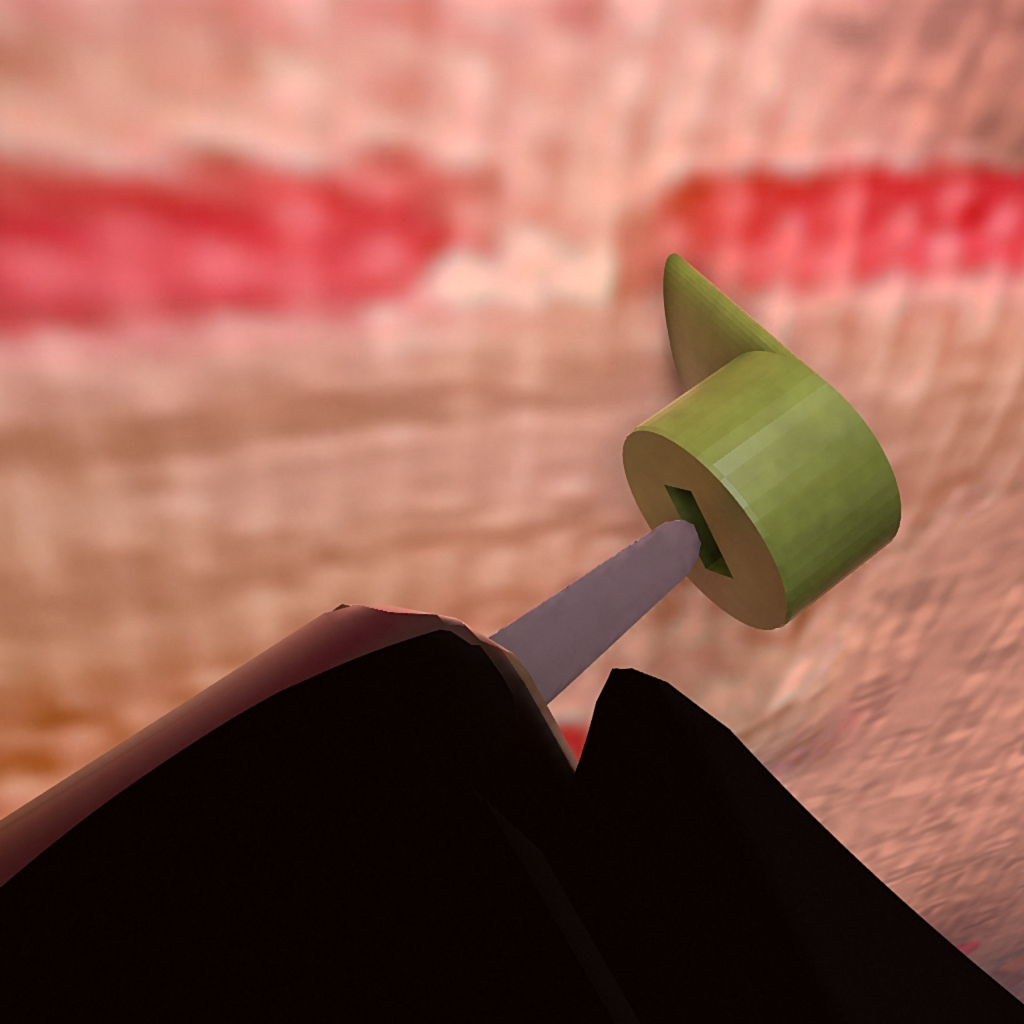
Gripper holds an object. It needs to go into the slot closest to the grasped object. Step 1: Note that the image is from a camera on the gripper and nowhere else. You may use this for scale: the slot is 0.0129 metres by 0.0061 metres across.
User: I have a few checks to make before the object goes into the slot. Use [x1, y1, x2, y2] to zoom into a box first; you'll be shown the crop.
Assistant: [480, 420, 820, 760]
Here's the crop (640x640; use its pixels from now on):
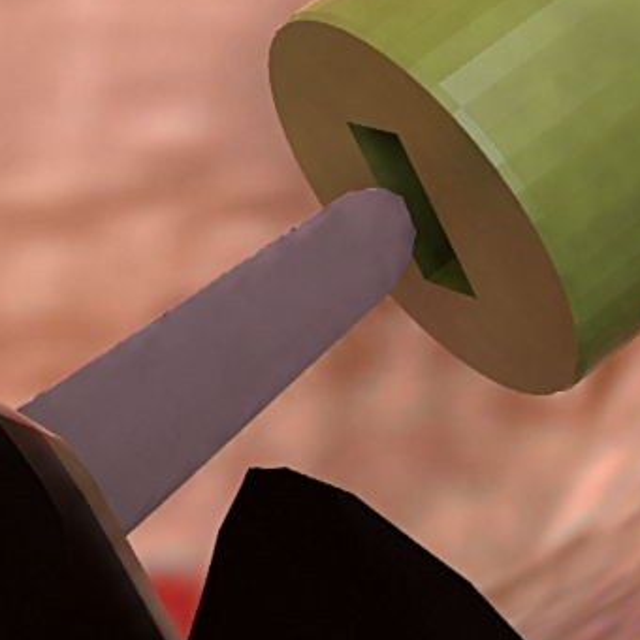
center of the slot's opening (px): (411, 210)
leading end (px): (410, 211)
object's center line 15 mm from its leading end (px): (216, 353)
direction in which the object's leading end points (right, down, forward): [0.79, -0.52, 0.32]
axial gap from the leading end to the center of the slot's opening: 2.1 mm
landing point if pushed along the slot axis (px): (437, 191)

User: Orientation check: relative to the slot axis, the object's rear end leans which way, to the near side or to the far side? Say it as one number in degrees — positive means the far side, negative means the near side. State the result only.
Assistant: -7

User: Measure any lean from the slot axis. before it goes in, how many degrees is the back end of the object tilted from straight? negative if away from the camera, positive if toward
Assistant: +7°

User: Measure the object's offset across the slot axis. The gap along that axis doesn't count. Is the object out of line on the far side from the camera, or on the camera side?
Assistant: On the camera side, 5.3 mm.

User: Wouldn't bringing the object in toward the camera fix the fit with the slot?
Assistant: No

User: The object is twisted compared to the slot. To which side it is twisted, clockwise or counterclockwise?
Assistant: Counterclockwise

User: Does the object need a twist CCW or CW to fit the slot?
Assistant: It needs a 6° twist CW.

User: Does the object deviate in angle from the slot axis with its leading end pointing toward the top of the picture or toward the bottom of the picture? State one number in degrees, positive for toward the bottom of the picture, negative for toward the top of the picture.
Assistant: 0
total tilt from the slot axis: 7°
